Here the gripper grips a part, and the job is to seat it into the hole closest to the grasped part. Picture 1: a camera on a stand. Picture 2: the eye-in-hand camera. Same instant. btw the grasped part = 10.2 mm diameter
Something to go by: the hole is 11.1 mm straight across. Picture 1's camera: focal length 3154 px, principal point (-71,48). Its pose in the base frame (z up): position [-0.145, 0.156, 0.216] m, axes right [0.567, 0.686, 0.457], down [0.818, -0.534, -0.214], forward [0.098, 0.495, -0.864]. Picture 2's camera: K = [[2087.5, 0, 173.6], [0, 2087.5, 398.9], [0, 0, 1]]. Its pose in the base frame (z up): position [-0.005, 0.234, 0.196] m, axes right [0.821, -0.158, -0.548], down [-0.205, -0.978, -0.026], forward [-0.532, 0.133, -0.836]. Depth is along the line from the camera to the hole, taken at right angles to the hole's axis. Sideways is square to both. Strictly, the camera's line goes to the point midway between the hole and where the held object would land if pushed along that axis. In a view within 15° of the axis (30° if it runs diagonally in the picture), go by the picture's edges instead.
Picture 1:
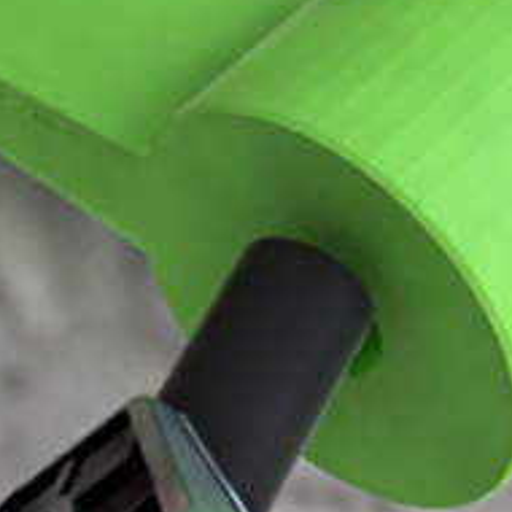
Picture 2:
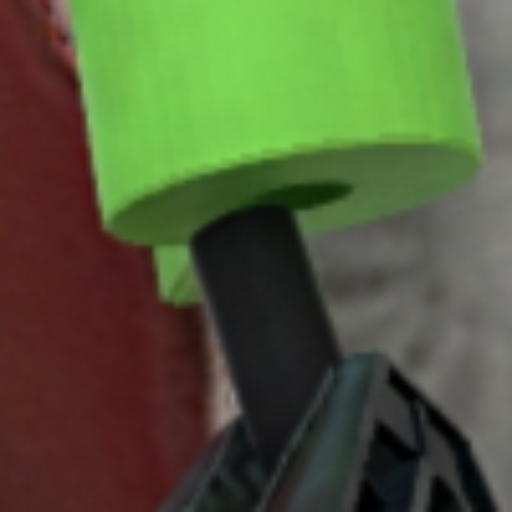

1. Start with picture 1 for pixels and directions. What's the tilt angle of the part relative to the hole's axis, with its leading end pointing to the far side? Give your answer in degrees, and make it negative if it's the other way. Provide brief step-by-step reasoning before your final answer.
If it were straight, the part would be seen about 58° from end-on
It's seen about 56° from end-on
Its tail end leans 58 - 56 = 2° to the near side, so its leading end points to the far side
Answer: 2

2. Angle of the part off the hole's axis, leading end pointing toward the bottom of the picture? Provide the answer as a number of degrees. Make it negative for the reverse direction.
-15

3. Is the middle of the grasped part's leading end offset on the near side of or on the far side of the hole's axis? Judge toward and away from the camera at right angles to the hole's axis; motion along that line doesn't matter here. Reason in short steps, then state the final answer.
Picture 1: leading end at (305,289), hole at (319,314)
Picture 2: leading end at (241,233), hole at (293,199)
Let g be the gap along the axis, d the offset away from picture 1's camera, and s the offset downward in picture 1
s ≈ -1.9 mm
In picture 1 it looks -0.5 mm out along the axis: 0.85 g + 0.53 d = -0.5
In picture 2 it looks -5.1 mm across the axis (right is positive): 0.69 d + 0.72 s = -5.1
Solving: g = 2.8 mm, d = -5.4 mm
Answer: near side
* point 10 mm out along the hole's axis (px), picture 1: (228,397)
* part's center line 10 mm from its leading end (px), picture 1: (244,397)
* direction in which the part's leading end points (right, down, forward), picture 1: [0.47, -0.68, 0.56]
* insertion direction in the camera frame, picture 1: [0.69, -0.53, 0.49]
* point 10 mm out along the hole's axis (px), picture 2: (312,306)
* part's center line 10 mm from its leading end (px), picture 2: (274,332)
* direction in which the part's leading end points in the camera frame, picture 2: [-0.28, -0.89, 0.35]
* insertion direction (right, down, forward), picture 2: [-0.16, -0.98, 0.13]
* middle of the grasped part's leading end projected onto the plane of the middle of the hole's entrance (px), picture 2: (236,203)
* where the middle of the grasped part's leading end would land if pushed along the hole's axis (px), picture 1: (330,266)

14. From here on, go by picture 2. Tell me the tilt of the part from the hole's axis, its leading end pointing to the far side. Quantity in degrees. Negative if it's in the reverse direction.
13
